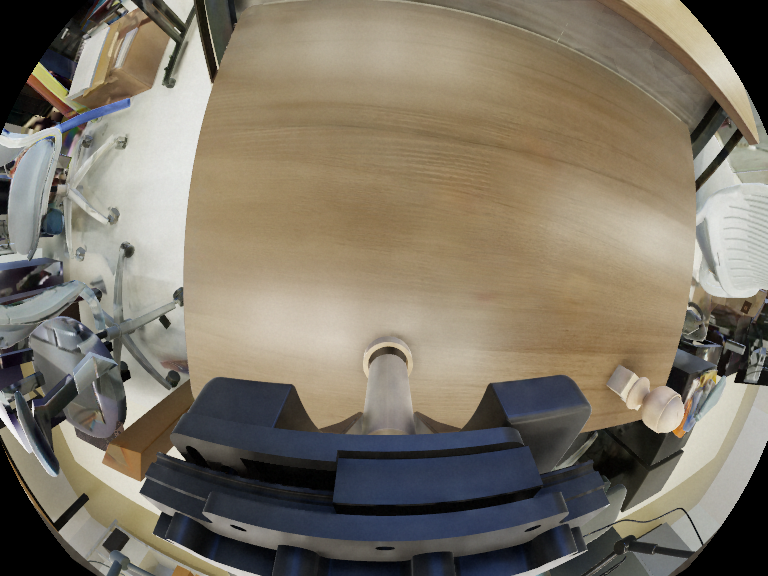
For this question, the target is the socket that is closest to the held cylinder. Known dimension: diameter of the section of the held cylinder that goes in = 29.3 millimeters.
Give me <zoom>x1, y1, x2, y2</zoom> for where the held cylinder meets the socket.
<zoom>310, 340, 460, 490</zoom>
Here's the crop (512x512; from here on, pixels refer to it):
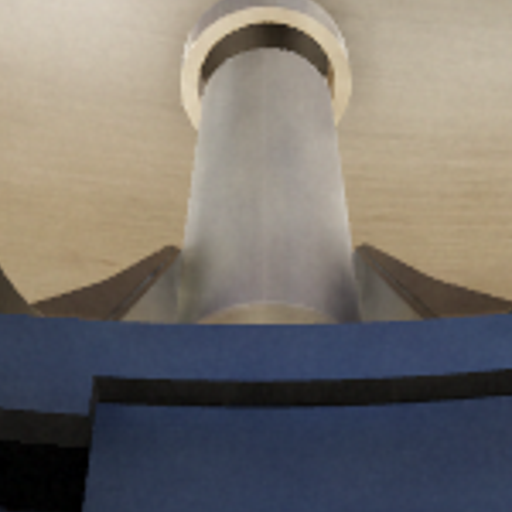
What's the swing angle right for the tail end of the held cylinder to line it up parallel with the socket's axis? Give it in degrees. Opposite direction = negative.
+1
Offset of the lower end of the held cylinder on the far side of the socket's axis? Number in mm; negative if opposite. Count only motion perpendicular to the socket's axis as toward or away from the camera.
+0.1
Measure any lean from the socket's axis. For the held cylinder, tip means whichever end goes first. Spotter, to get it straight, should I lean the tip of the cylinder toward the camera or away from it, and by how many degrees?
Away from the camera, 2°
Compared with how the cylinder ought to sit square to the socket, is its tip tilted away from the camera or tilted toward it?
Toward it
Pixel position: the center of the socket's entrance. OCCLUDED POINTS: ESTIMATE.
(266, 86)
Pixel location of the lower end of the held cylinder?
(266, 105)
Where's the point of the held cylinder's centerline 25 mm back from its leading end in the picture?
(267, 161)
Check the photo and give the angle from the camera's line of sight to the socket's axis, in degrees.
24
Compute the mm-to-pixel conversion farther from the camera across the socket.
3.8
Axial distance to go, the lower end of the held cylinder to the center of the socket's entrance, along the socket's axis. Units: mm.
10.4 mm
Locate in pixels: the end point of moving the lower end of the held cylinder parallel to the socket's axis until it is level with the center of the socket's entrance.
(265, 86)
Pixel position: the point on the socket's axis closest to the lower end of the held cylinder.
(267, 104)
